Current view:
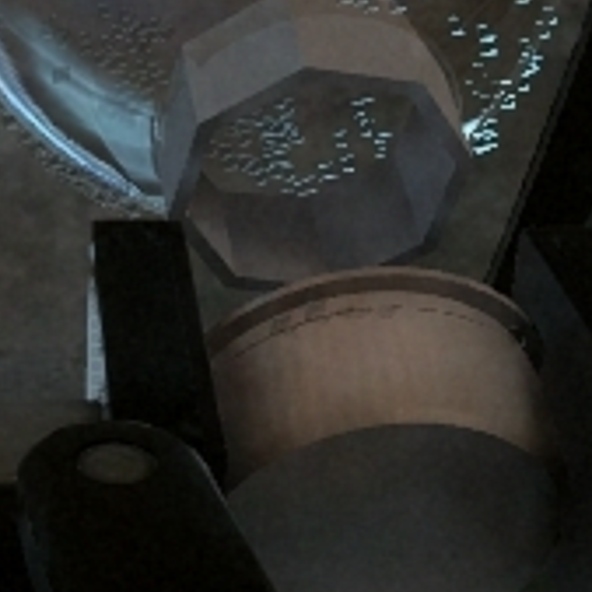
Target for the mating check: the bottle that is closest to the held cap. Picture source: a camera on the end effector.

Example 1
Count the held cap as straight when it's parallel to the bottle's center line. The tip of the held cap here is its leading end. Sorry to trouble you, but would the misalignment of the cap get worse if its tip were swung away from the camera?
No
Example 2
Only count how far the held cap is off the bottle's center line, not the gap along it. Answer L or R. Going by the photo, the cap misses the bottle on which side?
L
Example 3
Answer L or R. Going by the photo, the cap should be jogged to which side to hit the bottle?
R
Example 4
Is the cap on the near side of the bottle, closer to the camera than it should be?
No
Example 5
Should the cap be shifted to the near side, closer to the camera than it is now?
Yes
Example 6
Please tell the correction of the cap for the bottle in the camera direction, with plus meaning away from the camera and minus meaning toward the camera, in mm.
-7.4 mm
